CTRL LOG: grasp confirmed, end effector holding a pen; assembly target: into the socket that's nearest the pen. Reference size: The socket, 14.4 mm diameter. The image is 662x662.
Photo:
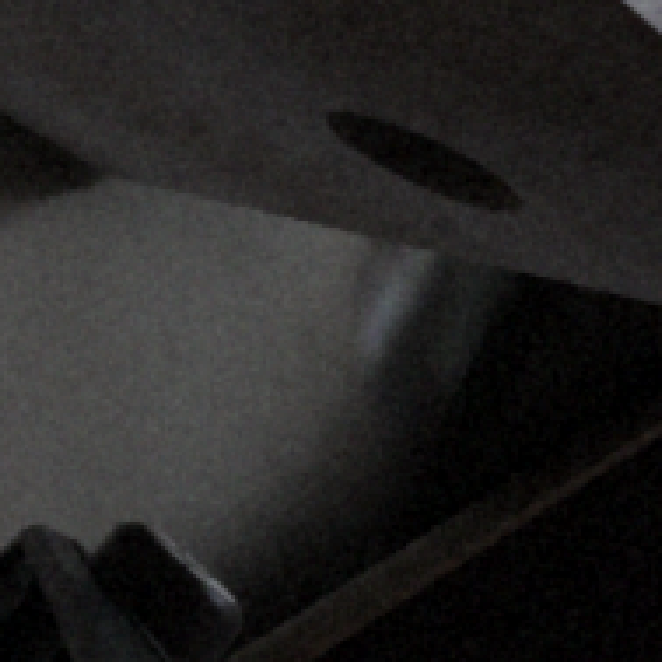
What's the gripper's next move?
Tilt the pen's rear end 14° to the right, pivoting on its leading end. Move the pen 2.4 mm to the right and 2.0 mm further from the camera. Then guide it straight in.
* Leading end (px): (190, 563)
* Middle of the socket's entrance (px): (422, 162)
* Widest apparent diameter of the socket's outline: 215 px
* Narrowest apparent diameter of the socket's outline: 47 px
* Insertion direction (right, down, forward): [0.44, -0.88, 0.20]
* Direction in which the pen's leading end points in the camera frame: [0.64, -0.74, 0.18]
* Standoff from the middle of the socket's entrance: 29.3 mm
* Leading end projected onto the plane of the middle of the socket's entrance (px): (391, 140)
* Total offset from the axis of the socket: 3.2 mm
